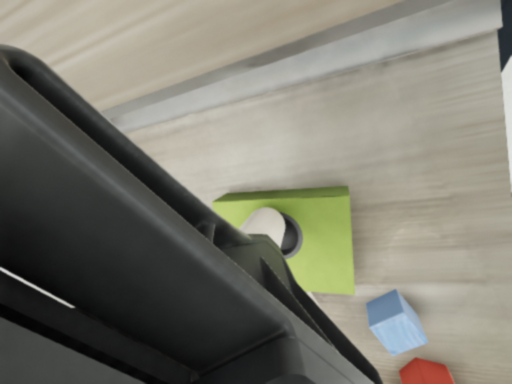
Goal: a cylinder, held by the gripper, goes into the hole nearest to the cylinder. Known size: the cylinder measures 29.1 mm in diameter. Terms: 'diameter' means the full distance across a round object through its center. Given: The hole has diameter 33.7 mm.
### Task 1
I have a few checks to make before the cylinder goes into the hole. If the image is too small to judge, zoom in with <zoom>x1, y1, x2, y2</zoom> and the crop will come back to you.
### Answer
<zoom>230, 160, 340, 270</zoom>
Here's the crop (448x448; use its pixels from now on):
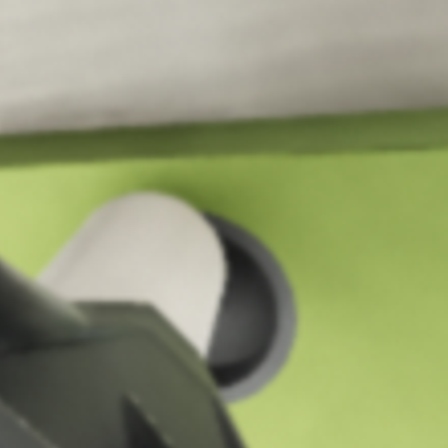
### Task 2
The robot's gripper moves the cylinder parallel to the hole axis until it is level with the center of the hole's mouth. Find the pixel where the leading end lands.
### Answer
(152, 260)
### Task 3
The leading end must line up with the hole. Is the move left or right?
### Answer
Right
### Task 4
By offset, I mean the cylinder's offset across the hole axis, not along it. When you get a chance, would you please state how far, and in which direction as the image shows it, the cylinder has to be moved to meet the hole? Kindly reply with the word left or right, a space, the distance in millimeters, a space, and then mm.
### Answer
right 8 mm
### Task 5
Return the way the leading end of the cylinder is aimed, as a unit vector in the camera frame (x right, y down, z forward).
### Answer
[0.19, -0.16, 0.97]
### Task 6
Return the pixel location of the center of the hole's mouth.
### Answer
(190, 310)
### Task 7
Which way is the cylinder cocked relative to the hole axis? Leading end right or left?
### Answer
Left
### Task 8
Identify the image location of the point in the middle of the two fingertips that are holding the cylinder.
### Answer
(64, 395)
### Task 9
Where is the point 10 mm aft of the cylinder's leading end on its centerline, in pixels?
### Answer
(139, 283)
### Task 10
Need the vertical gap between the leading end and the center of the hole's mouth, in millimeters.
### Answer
3
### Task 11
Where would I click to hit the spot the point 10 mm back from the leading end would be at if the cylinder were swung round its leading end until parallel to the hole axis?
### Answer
(133, 287)
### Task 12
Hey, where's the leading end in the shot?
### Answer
(147, 267)
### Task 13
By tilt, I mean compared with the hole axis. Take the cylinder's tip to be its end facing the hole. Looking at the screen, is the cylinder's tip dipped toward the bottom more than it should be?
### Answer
Yes
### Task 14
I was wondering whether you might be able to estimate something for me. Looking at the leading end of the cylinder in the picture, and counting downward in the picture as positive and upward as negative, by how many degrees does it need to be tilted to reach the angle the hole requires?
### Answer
-5°
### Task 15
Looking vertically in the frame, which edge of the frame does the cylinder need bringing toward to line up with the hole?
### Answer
The bottom edge
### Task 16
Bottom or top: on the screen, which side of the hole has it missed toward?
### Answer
top
